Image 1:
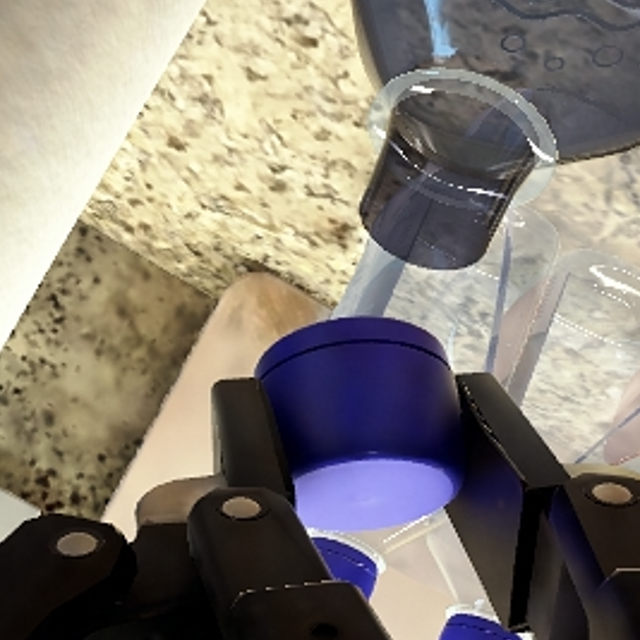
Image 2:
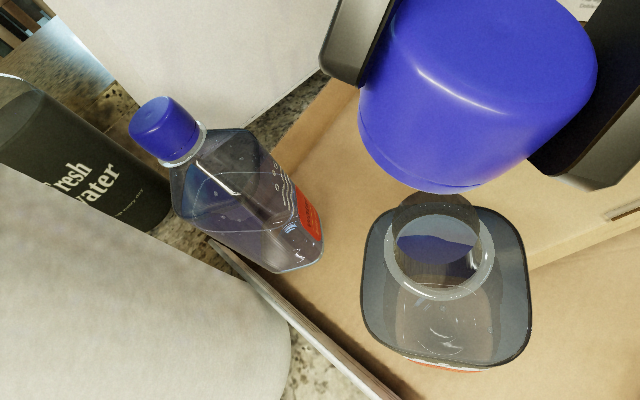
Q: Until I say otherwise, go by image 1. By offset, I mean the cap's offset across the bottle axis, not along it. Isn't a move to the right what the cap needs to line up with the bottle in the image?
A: Yes

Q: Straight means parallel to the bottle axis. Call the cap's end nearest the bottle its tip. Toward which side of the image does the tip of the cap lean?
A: Left

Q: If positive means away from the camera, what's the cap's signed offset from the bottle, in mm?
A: -5.7 mm

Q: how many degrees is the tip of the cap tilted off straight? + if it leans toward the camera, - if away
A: -7°

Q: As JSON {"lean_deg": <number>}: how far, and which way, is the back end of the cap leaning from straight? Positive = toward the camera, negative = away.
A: {"lean_deg": 7}

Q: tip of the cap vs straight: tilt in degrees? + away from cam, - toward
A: +7°
